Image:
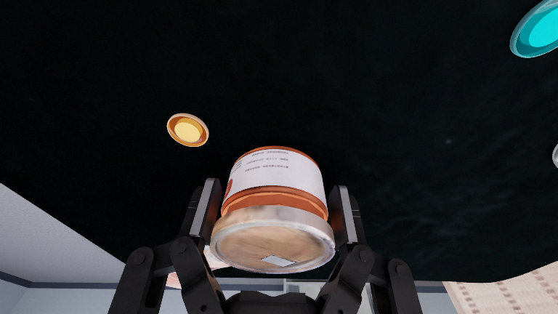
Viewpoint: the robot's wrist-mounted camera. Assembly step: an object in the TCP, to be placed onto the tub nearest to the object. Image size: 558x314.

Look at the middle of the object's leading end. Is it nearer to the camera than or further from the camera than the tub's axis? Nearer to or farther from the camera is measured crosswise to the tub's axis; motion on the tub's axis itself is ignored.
nearer
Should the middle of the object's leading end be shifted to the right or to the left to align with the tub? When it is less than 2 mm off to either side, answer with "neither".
neither
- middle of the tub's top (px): [273, 232]
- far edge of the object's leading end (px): [272, 260]
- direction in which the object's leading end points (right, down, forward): [0.02, -0.69, 0.73]
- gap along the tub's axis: 6.9 mm
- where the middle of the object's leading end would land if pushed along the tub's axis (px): [273, 229]
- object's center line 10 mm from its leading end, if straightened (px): [272, 252]
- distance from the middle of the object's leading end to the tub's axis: 4.4 mm
